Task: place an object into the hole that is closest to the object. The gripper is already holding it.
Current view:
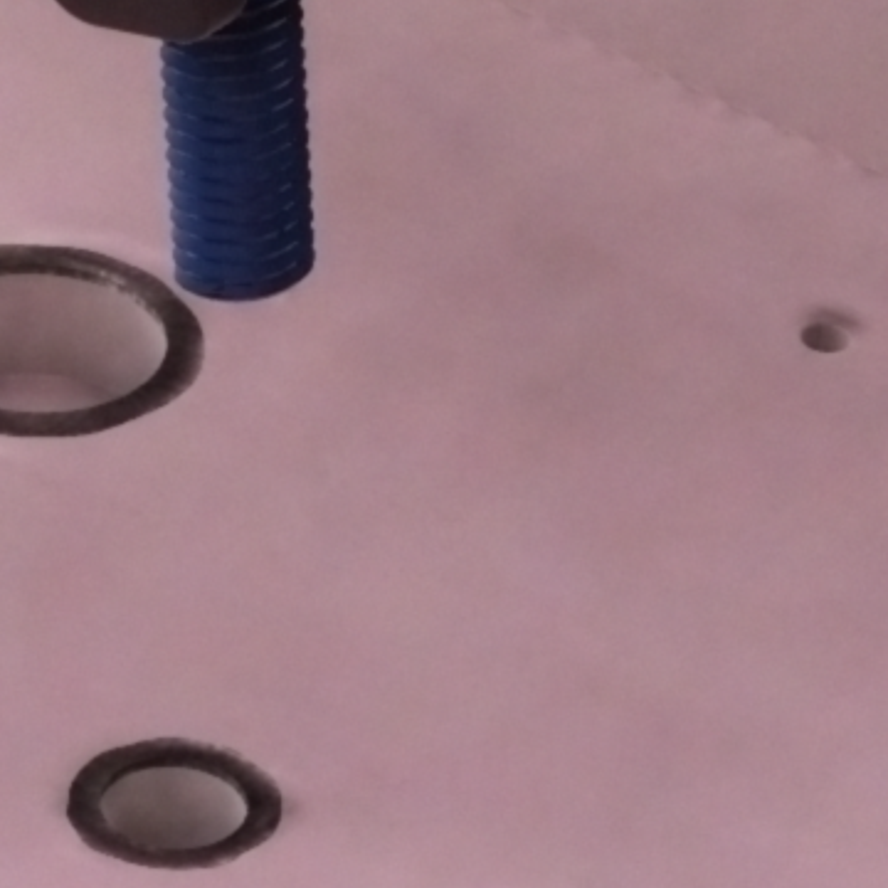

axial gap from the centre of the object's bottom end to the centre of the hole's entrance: 34.2 mm
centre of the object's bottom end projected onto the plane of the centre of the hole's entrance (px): (216, 742)
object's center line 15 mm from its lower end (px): (231, 35)
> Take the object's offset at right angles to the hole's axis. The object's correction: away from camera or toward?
Toward the camera.
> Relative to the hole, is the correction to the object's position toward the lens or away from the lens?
Toward the lens
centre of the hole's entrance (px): (173, 802)
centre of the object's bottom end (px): (244, 271)
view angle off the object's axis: 62°
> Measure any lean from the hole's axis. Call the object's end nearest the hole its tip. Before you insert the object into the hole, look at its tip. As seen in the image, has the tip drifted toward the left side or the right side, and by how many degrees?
The right side, 6 degrees
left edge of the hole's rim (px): (98, 798)
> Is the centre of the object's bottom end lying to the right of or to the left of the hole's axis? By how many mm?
right, 2.4 mm
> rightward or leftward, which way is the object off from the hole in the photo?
rightward
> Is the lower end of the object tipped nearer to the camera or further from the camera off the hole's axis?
nearer
